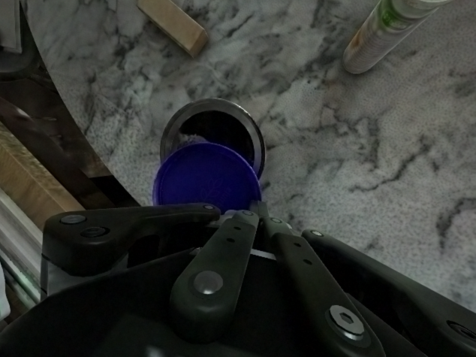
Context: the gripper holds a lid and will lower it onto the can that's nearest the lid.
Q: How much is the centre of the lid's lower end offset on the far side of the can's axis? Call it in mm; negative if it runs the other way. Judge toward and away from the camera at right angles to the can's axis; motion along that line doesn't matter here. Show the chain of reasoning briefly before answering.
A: Leading end at (207, 198), can at (209, 155)
Gap along the axis ≈ 1.7 mm
Pushed straight on, it lands at (208, 198)
Its miss has a component of 16.0 px to the far side
Scale that way ≈ 1.19 px/mm
Offset = 16.0 / 1.19 = 13.4 mm
So: 13.4
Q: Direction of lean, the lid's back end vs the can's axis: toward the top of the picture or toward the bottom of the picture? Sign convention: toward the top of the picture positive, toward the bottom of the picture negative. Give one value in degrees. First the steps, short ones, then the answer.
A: Leading end at (207, 198)
10 mm back along its center line: (203, 201)
If it were straight, that would be at (203, 201)
The difference has a component of 0.4 px toward the top of the picture
At about 1.34 px/mm, that's 0.4 / 1.34 = 0.3 mm
Its back end leans asin(0.3 / 10) = 2° that way, so its leading end points toward the bottom of the picture
So: 2
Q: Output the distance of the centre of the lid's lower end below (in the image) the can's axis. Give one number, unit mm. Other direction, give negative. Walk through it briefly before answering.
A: Leading end at (207, 198), can at (209, 155)
Gap along the axis ≈ 1.7 mm
Pushed straight on, it lands at (208, 198)
Its miss has a component of 39.6 px toward the bottom of the picture
Scale that way ≈ 1.27 px/mm
Offset = 39.6 / 1.27 = 31.2 mm
So: 31.2
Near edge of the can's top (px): (262, 134)
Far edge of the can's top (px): (163, 173)
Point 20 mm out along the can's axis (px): (199, 155)
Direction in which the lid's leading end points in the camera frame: [0.20, -0.11, 0.97]
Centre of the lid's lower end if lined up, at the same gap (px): (208, 155)
